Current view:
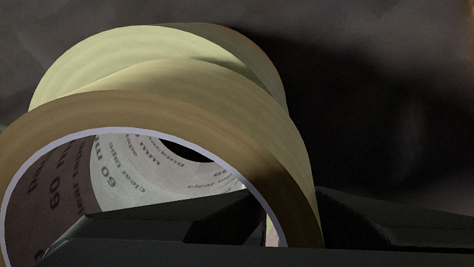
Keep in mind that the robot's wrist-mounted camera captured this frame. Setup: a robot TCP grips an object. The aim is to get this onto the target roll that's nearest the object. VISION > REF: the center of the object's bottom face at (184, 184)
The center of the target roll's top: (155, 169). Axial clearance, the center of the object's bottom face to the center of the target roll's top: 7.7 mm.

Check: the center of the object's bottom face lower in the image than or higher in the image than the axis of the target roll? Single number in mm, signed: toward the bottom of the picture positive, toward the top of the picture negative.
2
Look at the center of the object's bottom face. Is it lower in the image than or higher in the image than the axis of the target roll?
Lower
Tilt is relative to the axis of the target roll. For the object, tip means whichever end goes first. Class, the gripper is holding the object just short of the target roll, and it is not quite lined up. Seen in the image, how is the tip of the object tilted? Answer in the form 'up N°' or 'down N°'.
up 2°
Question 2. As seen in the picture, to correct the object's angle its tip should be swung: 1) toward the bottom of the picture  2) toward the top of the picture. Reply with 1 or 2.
1
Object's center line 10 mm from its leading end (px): (177, 198)
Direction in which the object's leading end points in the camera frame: [0.12, -0.35, 0.93]
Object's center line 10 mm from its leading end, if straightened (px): (177, 197)
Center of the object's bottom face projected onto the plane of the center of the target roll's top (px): (189, 176)
